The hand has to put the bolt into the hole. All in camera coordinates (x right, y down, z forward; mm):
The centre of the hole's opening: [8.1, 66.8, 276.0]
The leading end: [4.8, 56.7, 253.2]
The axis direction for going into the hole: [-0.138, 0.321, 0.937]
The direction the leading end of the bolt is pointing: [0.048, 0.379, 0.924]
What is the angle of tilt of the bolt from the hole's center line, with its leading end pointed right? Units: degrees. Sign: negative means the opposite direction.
11

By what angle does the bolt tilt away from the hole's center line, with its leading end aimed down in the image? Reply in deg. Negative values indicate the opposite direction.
3

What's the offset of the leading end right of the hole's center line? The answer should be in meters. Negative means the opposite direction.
-0.0067

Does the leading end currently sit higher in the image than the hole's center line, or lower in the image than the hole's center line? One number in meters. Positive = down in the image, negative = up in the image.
-0.0021
